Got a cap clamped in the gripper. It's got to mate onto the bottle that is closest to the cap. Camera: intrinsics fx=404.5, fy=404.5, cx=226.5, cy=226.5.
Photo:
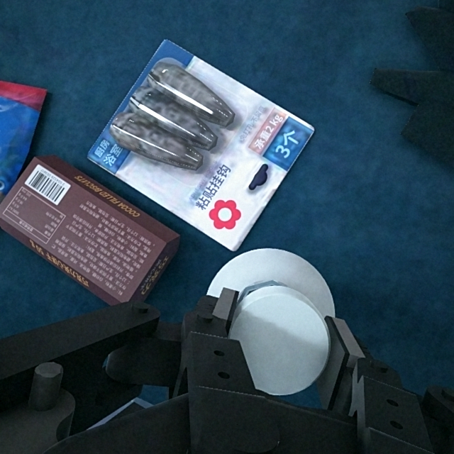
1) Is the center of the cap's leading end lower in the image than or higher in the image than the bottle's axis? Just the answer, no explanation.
Lower
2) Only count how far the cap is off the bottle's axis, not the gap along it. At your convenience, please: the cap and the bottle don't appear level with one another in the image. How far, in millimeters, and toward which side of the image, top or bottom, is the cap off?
Toward the bottom, 5.3 mm
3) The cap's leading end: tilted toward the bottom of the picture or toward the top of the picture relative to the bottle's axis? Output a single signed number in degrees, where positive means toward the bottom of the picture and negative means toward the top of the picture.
-9
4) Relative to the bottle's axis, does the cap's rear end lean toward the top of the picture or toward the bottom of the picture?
Down
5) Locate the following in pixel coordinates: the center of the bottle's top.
[268, 317]
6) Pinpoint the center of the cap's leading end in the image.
[276, 332]
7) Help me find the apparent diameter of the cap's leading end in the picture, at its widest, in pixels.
94 px
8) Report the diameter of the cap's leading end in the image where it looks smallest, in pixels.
92 px
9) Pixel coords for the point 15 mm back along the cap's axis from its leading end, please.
[278, 342]
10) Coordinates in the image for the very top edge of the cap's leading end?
[275, 285]
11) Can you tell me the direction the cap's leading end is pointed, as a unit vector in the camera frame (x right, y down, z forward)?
[0.07, 0.03, 1.00]
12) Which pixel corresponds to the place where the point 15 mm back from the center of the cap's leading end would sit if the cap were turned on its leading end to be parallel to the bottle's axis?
[277, 335]
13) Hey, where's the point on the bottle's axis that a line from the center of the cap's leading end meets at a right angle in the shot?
[268, 318]
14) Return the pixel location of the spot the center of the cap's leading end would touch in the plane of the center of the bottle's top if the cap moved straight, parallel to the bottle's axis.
[275, 331]
